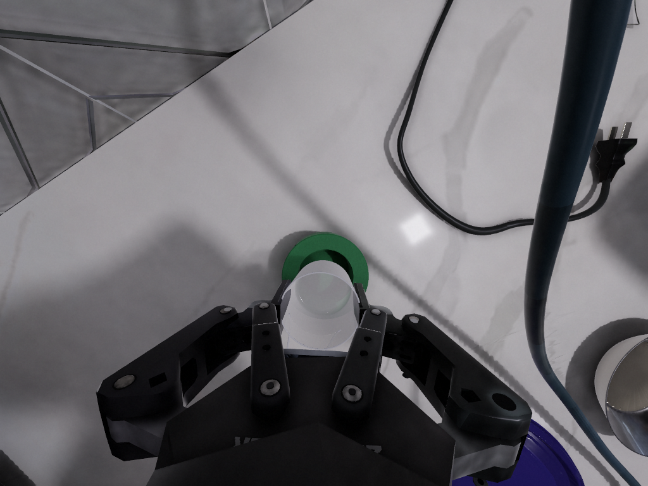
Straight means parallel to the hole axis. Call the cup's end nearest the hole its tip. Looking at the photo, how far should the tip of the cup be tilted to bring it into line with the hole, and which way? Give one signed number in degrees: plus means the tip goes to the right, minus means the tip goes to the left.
-4°

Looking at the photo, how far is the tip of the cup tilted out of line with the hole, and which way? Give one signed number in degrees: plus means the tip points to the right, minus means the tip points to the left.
4°

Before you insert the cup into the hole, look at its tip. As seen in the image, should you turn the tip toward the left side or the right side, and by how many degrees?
The left side, 4 degrees

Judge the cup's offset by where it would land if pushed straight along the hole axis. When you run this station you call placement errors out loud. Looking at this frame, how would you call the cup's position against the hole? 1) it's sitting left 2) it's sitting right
1

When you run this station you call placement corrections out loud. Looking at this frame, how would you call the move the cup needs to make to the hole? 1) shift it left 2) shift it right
2

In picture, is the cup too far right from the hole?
No

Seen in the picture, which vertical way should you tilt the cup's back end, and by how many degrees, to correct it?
Up, 2°

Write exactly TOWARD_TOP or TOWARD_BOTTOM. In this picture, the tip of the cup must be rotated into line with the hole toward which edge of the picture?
TOWARD_BOTTOM

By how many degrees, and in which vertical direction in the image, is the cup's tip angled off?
2° up

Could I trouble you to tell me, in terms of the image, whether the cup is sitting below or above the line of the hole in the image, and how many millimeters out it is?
Below, 4.7 mm
